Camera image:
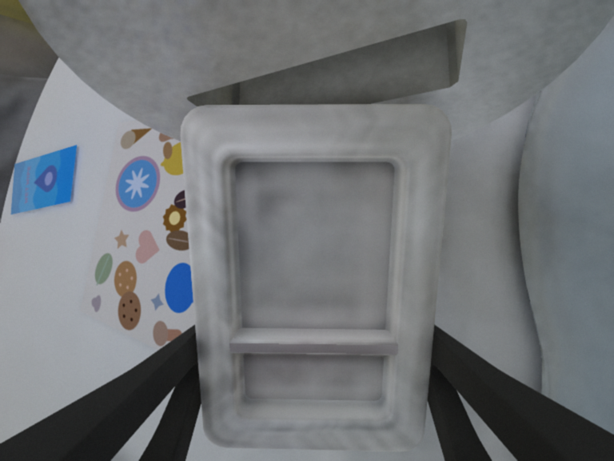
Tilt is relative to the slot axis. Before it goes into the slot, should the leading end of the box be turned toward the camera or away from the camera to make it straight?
away

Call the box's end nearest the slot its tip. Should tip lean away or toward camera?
away

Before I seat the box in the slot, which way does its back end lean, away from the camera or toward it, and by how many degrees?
Away from the camera, by 18 degrees.

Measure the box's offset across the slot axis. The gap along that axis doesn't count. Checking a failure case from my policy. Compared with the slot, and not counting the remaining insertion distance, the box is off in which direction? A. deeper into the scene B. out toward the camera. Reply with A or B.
A

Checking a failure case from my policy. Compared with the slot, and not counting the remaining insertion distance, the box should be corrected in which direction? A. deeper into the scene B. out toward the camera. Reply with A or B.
B

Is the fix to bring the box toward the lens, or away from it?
Toward the lens, 3 mm.
